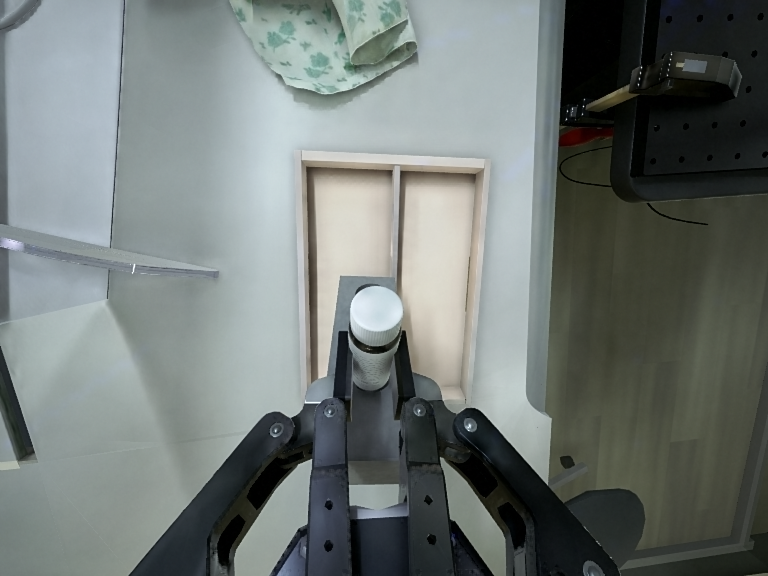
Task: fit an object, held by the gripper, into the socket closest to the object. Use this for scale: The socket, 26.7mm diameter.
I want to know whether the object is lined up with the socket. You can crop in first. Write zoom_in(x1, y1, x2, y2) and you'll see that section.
zoom_in(290, 240, 500, 450)
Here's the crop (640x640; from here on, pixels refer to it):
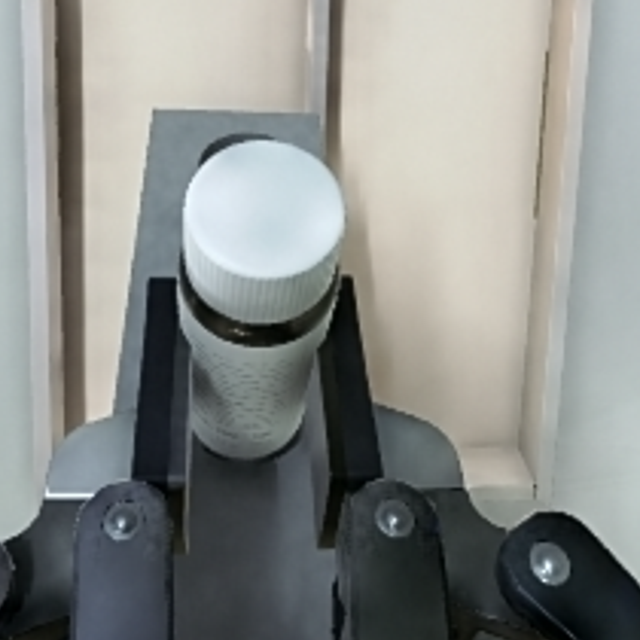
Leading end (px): (244,402)
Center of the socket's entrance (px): (247,403)
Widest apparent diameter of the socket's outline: 130 px
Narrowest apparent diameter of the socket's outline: 115 px
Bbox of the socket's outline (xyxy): [182, 349, 312, 464]
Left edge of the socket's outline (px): (182,400)
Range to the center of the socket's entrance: 18.8 cm
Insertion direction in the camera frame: [-0.06, 0.74, 0.67]
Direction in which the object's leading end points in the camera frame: [-0.07, 0.57, 0.82]
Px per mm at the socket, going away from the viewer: 4.3
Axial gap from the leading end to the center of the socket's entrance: 3.7 mm
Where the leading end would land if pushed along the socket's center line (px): (244,412)
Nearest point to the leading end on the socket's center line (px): (248,394)
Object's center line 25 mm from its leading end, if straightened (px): (249,328)
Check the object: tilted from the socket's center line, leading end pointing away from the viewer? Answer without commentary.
Yes
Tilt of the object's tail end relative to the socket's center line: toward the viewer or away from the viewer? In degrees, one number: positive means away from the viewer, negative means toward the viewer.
-13
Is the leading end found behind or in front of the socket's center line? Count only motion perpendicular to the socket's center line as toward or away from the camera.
In front
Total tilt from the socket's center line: 13°
